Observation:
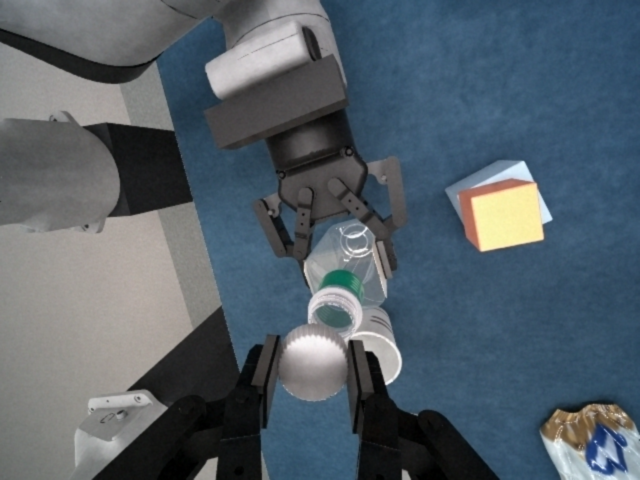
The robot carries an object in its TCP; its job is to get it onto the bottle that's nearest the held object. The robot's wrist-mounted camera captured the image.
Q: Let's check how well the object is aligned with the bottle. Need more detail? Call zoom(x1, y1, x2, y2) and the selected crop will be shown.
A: zoom(240, 280, 370, 410)
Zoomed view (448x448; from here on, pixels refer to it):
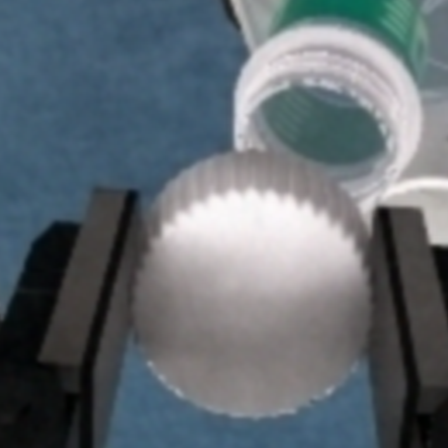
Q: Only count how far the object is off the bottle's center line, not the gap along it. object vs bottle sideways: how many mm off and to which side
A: 4 mm, left
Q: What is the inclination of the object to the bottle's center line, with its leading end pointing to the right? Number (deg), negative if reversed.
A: -10.1
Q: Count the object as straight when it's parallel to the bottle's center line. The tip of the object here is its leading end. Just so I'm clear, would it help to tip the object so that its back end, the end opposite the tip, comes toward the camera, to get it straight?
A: No
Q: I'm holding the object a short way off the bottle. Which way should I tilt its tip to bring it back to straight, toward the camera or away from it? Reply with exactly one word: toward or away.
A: toward
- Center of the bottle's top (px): (314, 152)
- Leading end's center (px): (254, 256)
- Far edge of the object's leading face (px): (222, 360)
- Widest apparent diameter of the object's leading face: 236 px
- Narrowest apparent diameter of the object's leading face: 217 px
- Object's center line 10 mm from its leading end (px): (253, 294)
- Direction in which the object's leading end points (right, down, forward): [-0.01, -0.16, 0.99]
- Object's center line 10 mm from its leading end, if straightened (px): (238, 299)
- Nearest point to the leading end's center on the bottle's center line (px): (278, 261)
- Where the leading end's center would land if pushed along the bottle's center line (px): (293, 149)
